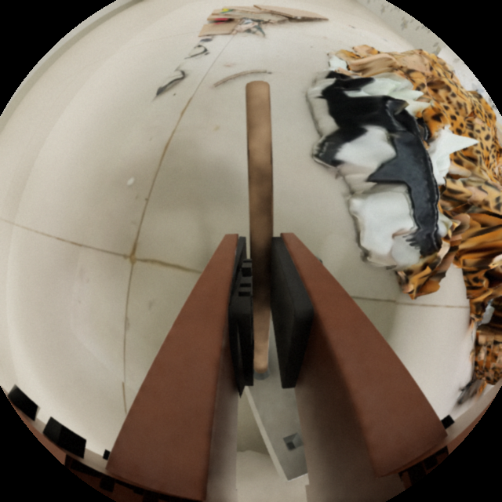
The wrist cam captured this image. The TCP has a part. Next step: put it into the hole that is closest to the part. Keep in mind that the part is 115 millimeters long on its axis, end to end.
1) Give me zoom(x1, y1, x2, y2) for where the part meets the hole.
zoom(200, 310, 300, 410)
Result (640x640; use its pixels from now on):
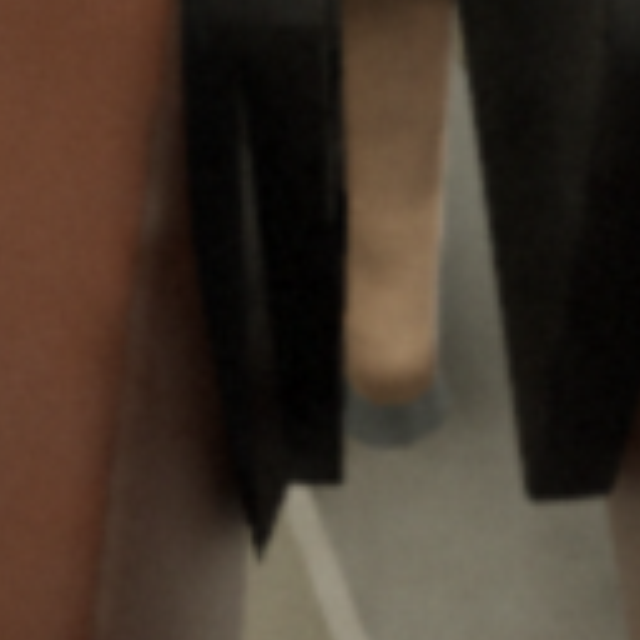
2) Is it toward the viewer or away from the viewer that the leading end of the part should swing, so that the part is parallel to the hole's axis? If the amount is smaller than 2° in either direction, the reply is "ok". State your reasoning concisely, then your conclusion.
If it were straight, the part would be seen about 34° from end-on
It's seen about 35° from end-on
Its back end leans 35 - 34 = 1° away from the viewer, so its leading end points toward the viewer
Final answer: ok
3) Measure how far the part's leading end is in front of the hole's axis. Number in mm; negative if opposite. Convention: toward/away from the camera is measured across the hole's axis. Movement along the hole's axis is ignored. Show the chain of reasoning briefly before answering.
Leading end at (391, 368), hole at (391, 400)
Gap along the axis ≈ 1.0 mm
Pushed straight in, it lands at (391, 374)
Its miss has a component of 26.1 px away from the viewer
Scale that way ≈ 10.18 px/mm
Offset = 26.1 / 10.18 = 2.6 mm
Final answer: -2.6
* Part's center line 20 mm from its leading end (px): (392, 203)
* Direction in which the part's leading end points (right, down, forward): [0.03, 0.93, 0.36]
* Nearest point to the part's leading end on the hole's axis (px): (391, 394)
